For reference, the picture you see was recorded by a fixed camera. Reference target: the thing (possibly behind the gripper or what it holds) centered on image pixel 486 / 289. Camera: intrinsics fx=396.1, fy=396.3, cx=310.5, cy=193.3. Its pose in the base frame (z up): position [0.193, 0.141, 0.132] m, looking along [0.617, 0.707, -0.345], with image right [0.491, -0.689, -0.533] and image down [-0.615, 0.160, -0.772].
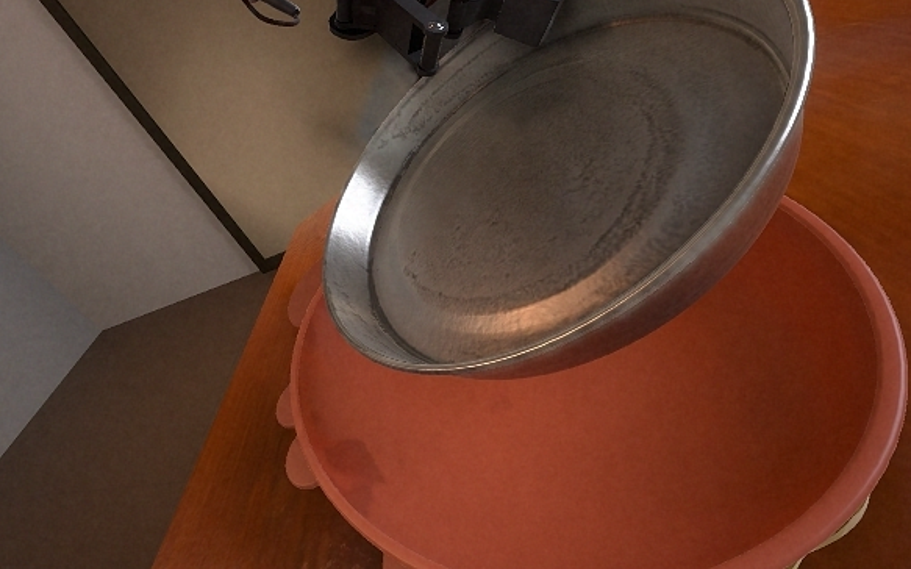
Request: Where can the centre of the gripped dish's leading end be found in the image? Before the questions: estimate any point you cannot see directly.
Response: (504, 182)
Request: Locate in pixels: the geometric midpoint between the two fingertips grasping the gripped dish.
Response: (563, 12)
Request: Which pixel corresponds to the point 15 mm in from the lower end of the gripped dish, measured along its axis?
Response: (475, 156)
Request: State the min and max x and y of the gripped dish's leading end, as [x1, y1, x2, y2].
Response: [370, 19, 802, 381]
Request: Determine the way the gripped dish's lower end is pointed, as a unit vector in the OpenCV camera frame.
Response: [0.78, 0.54, 0.31]
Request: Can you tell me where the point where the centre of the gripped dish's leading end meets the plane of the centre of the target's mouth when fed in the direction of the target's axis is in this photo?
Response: (530, 237)
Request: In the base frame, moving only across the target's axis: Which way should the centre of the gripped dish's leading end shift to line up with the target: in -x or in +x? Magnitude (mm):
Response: -x, 23.9 mm
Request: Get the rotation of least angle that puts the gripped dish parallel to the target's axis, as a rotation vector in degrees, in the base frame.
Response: [13, 14, 0]
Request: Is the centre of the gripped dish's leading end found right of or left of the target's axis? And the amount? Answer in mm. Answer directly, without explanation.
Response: right, 20.0 mm
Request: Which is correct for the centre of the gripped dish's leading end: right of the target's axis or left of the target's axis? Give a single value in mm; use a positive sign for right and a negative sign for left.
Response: 20.0
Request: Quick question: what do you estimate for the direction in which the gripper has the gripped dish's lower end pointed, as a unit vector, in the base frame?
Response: [0.24, -0.23, -0.94]
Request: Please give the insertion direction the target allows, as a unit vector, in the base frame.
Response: [0.00, 0.00, -1.00]
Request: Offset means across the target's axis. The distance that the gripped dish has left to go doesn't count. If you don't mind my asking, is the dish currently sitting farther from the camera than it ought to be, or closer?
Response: farther
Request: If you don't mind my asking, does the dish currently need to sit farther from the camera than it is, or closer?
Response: closer
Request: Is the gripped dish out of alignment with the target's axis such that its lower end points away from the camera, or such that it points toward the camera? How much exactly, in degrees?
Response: away, 7 degrees
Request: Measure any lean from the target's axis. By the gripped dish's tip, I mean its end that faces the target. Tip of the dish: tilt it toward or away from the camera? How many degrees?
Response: Toward, 7°
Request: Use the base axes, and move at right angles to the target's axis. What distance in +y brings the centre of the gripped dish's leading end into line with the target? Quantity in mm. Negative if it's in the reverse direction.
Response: 10.1
